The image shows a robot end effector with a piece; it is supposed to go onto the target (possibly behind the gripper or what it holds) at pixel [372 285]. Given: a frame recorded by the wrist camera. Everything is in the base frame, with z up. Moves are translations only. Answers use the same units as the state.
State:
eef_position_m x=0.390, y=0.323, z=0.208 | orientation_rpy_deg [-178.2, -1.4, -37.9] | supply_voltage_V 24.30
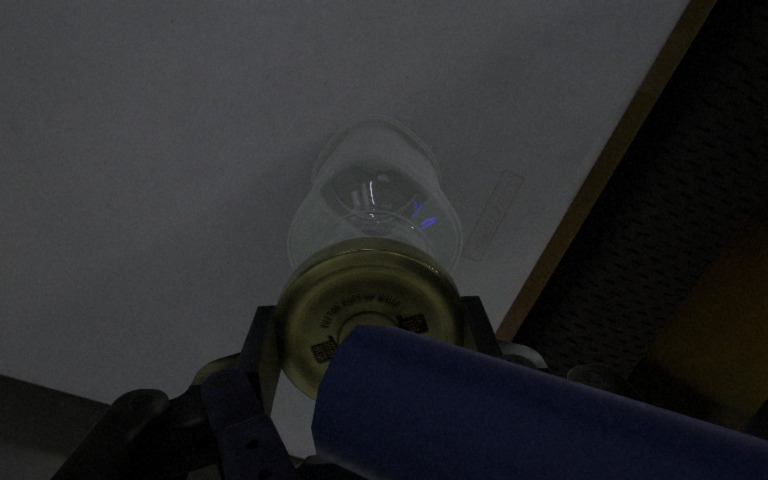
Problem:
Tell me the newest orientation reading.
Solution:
[-178.2, -1.4, -37.9]

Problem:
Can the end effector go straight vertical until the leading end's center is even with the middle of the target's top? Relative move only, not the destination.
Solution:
x=0.000, y=0.000, z=-0.042
